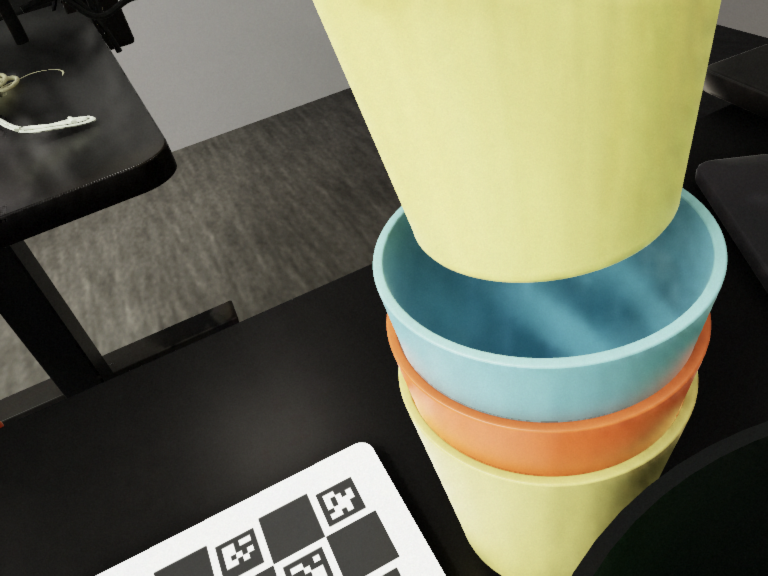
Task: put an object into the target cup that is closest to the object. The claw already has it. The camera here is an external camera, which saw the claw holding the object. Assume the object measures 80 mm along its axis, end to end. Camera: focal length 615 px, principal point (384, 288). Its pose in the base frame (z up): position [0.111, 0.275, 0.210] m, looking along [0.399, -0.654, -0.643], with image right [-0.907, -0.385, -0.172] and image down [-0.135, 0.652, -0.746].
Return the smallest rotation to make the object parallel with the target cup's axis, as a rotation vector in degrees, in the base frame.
[-1, -5, 0]

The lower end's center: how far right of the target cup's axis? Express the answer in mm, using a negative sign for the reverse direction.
0

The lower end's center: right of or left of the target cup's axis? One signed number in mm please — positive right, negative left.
0

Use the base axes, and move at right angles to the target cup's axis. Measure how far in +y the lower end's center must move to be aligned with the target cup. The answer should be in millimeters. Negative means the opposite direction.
3

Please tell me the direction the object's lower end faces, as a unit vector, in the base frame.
[-0.09, 0.02, -1.00]

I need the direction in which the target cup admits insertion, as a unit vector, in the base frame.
[0.00, 0.00, -1.00]

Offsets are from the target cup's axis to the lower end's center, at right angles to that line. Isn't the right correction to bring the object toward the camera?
Yes

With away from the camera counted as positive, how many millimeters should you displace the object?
-3 mm

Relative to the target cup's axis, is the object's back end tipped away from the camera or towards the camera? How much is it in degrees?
Away, 2 deg

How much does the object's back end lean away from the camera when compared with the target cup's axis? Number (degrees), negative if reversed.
2

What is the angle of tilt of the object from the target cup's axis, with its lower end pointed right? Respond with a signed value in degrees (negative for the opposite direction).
5

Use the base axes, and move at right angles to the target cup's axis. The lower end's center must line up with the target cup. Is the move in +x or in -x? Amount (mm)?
0 mm

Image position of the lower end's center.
(538, 207)

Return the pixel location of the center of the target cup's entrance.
(537, 239)

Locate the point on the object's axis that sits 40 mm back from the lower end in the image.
(518, 28)

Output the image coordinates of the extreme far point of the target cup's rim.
(536, 158)

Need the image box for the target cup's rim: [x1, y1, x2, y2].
[382, 158, 713, 356]

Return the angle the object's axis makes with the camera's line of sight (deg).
58 deg

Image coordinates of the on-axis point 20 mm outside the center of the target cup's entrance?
(536, 163)

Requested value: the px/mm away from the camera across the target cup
2.6

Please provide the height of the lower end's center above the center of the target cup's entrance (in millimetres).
7 mm

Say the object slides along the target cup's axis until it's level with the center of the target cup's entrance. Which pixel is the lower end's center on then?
(539, 231)

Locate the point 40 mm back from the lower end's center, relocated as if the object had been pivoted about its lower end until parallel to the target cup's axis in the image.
(536, 28)
